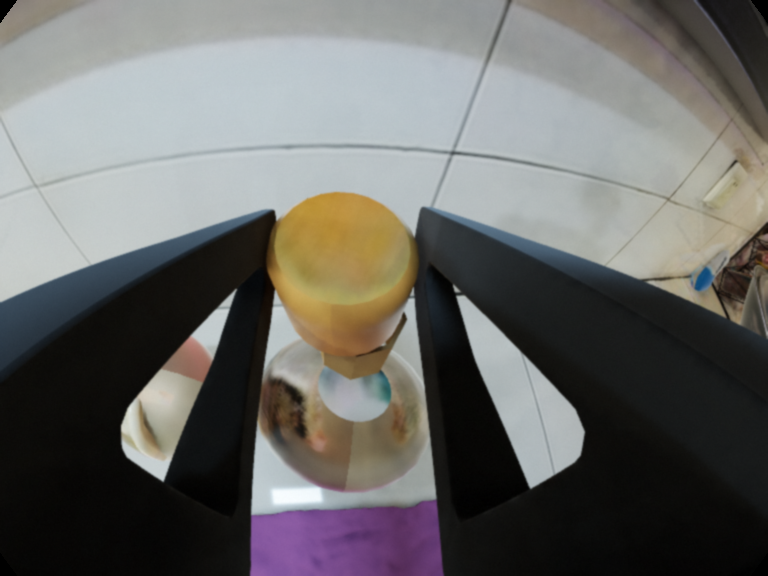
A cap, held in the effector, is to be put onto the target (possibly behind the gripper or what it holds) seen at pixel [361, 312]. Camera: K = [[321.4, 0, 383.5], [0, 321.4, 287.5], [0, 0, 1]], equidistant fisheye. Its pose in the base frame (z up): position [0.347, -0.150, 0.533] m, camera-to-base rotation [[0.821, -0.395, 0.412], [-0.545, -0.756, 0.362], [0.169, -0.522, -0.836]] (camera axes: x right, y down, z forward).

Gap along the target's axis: 7.6 mm
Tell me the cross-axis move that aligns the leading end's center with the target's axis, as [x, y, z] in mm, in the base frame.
[5.0, -3.3, 0.0]
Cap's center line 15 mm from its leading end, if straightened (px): (347, 269)
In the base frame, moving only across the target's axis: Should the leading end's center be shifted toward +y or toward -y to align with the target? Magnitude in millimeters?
-y, 3.3 mm
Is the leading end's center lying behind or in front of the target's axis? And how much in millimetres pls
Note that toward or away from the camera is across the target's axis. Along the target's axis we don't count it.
In front, 0.7 mm
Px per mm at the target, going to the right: 3.3
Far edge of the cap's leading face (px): (354, 250)
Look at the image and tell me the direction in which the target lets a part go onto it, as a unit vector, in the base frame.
[0.00, 0.00, -1.00]
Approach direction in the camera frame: [-0.17, 0.52, 0.84]
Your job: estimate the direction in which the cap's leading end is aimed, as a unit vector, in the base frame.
[0.06, 0.07, -1.00]
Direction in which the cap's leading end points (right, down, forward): [-0.15, 0.44, 0.88]
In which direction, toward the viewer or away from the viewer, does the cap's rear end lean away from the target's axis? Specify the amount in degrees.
Toward, 5°
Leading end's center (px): (344, 299)
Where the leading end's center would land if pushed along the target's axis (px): (342, 311)
